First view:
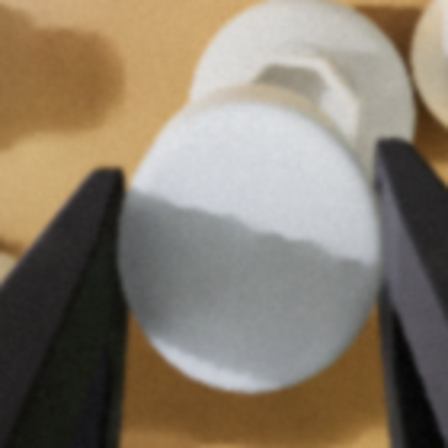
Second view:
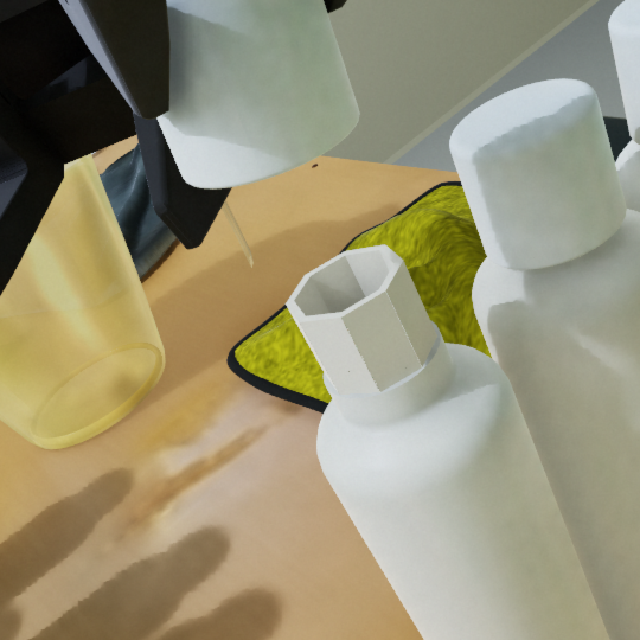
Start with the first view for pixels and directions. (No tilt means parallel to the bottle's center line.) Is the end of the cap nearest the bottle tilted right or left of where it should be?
left
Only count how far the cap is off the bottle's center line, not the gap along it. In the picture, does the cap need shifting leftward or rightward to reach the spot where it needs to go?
It needs shifting rightward.
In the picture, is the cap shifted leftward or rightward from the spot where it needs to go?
It's shifted leftward.
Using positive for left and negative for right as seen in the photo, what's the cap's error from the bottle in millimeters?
+2.1 mm
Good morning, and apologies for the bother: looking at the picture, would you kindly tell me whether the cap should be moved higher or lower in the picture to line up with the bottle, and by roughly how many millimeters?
Higher, by 5.5 mm
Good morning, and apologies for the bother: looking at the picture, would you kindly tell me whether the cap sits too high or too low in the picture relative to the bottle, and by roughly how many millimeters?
Too low, by 5.5 mm
